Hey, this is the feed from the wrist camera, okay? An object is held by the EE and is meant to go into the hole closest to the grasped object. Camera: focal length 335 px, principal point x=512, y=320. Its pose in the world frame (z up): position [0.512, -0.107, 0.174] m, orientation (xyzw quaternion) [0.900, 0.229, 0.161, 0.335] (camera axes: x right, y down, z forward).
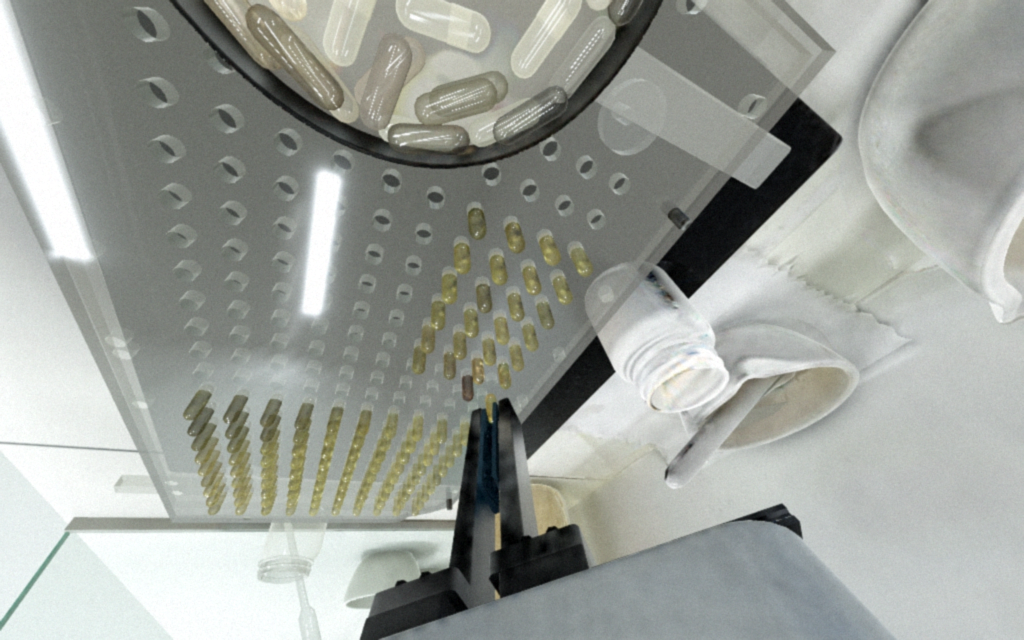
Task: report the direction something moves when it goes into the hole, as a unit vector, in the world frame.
[0.00, 0.00, -1.00]
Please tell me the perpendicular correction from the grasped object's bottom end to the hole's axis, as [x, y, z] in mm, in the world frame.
[0.4, 3.0, 0.0]
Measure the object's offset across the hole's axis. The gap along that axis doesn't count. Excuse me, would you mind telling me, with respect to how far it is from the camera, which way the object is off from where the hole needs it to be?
Too far from the camera
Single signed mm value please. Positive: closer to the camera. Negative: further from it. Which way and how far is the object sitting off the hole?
-2.4
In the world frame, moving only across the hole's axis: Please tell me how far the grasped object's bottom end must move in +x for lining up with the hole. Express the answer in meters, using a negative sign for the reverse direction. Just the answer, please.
+0.0004
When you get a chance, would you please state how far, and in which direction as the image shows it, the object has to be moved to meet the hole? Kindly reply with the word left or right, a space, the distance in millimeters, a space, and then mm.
right 2.0 mm
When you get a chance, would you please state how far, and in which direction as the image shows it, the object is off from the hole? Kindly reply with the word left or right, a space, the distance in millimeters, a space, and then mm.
left 2.0 mm
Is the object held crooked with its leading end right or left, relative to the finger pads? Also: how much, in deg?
0°
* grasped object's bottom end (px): x=490, y=395
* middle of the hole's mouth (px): x=492, y=383
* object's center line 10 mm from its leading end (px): x=491, y=408
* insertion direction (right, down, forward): [-0.14, -0.68, 0.72]
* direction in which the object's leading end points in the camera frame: [-0.15, -0.55, 0.82]
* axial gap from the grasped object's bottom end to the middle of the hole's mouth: 0.0064 m
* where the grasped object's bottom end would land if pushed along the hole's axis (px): x=489, y=385
